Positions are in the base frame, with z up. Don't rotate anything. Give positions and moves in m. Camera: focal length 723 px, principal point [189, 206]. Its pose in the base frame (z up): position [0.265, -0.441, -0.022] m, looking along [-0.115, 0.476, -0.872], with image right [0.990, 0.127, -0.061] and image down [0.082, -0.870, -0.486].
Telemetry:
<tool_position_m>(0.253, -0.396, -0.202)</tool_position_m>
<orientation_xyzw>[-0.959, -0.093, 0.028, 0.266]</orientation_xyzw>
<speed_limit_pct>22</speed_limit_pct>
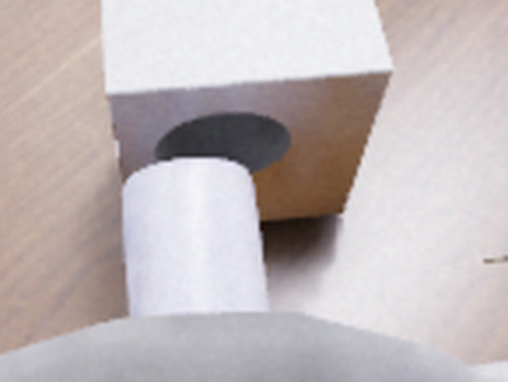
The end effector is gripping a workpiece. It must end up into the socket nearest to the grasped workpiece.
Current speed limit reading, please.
22%
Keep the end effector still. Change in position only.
(0.000, 0.000, 0.000)
